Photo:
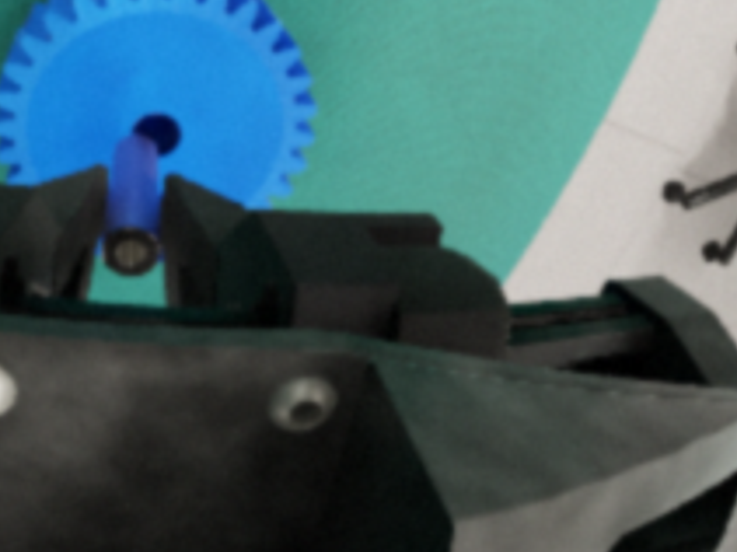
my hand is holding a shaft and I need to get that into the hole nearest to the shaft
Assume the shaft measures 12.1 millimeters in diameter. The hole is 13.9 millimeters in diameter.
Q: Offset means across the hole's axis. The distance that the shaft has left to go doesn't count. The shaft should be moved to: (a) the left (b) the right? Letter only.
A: b
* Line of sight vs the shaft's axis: 22 deg
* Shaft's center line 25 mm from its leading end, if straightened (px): (139, 205)
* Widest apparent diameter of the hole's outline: 47 px
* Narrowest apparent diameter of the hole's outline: 41 px
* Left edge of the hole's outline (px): (132, 138)
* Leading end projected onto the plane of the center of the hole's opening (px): (134, 129)
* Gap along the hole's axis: 14.6 mm
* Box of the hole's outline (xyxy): [132, 114, 179, 156]
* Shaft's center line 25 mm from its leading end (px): (133, 193)
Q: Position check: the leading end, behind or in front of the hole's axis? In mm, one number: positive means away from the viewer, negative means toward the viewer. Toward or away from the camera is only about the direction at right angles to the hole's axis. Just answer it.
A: -2.7
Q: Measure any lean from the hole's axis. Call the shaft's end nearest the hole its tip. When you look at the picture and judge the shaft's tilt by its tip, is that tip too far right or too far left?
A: The tip is too far right.
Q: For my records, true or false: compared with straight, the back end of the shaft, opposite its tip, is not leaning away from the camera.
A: True
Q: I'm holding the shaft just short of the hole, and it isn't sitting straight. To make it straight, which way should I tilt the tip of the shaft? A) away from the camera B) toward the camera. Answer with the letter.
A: B
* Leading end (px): (135, 154)
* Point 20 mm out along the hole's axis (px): (160, 170)
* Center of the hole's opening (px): (156, 135)
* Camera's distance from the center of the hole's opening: 19.9 cm
